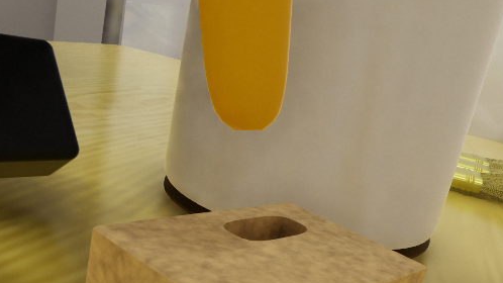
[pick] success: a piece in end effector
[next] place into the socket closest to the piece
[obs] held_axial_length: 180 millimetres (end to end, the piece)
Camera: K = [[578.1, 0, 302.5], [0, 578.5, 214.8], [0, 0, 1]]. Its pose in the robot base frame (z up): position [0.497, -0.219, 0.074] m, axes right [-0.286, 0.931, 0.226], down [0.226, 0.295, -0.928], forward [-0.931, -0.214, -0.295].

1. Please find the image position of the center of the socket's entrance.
(267, 227)

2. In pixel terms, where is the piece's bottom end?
(248, 130)

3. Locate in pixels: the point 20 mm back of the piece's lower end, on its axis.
(247, 26)

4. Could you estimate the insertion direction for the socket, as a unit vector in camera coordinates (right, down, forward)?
[-0.23, 0.93, 0.29]

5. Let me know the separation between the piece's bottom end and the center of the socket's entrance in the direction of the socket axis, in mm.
23.2 mm

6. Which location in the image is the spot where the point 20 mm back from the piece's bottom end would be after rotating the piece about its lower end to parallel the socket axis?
(269, 27)

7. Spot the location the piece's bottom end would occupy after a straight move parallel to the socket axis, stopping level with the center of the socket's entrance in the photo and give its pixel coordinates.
(226, 236)

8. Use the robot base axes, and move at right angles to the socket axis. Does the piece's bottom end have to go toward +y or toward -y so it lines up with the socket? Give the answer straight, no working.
+y

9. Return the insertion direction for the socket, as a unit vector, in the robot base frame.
[0.00, 0.00, -1.00]

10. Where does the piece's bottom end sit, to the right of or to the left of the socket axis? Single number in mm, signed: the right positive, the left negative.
-8.3

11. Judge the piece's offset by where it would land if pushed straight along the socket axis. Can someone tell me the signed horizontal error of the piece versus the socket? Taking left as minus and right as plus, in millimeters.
-8.3 mm

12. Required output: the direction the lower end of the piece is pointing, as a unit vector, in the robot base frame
[0.10, 0.26, -0.96]

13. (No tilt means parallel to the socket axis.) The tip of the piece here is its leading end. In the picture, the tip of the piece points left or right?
right

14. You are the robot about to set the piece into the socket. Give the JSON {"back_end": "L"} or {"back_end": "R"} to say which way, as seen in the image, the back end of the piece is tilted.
{"back_end": "L"}

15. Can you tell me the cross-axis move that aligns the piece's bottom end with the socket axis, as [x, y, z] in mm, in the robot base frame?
[-13.3, 4.3, 0.0]

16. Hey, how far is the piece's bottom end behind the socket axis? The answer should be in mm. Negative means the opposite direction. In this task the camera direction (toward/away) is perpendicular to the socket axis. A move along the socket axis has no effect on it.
-11.3

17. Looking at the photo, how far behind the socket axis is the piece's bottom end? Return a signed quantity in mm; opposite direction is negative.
-11.3

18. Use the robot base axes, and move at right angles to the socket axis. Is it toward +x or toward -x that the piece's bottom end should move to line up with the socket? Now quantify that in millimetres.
-x, 13.3 mm

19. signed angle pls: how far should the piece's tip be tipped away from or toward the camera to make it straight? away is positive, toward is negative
+10°

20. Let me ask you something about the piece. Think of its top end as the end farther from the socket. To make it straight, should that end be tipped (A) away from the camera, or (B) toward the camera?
B

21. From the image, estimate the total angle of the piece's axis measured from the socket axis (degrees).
16°
